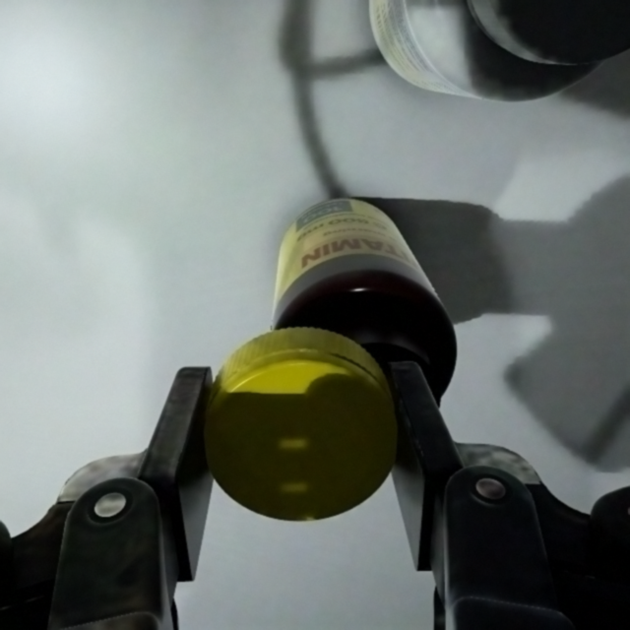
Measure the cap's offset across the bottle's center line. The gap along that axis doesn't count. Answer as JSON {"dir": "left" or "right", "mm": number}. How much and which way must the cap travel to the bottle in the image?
{"dir": "right", "mm": 16.4}
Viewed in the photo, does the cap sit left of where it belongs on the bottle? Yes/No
Yes
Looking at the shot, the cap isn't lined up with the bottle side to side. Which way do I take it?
Right
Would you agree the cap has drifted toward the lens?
Yes
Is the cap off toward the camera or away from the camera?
toward the camera
